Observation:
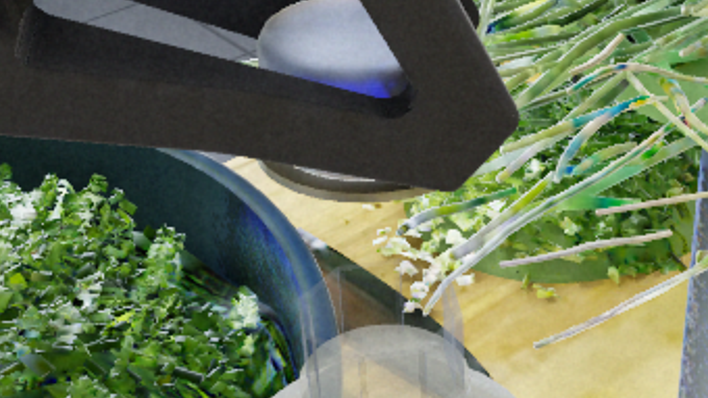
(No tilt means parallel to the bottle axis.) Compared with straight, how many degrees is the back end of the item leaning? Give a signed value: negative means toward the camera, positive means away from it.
+3.6°
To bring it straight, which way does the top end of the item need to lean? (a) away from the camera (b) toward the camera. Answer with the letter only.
b
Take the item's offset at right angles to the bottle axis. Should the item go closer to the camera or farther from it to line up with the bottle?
Closer
